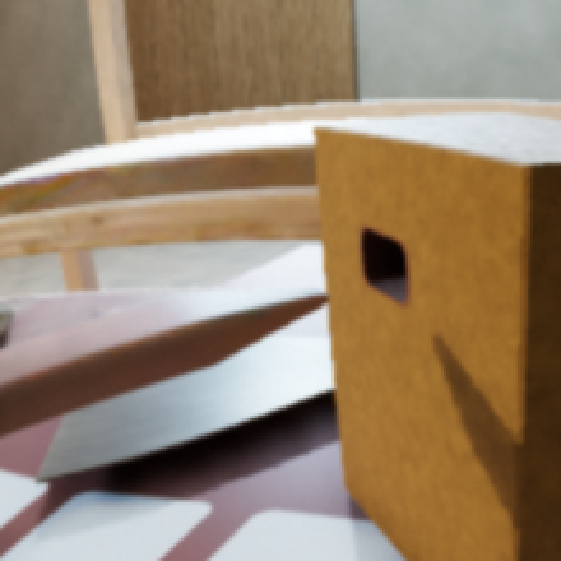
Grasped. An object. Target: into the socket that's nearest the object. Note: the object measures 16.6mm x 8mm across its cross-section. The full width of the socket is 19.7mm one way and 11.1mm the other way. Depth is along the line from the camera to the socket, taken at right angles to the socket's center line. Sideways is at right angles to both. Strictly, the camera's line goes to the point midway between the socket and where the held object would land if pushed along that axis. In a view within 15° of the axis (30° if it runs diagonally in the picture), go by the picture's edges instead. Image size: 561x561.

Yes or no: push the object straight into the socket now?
No. Tilt the object's tail end 5 degrees farther from the camera, pivoting on its leading end. Roll it 5 degrees counterclockwise, as seen from its tail end. Shift the object 3.5 mm up in the image and 8.2 mm farther from the camera. Then slide it straight in.
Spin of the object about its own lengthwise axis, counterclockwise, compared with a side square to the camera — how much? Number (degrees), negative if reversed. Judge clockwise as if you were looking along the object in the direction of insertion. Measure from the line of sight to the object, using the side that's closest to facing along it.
-24
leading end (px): (326, 295)
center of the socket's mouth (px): (383, 264)
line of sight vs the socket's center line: 68 degrees
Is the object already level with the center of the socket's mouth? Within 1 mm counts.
no
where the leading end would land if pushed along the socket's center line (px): (404, 280)
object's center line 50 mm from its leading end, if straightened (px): (22, 375)
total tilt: 5 degrees
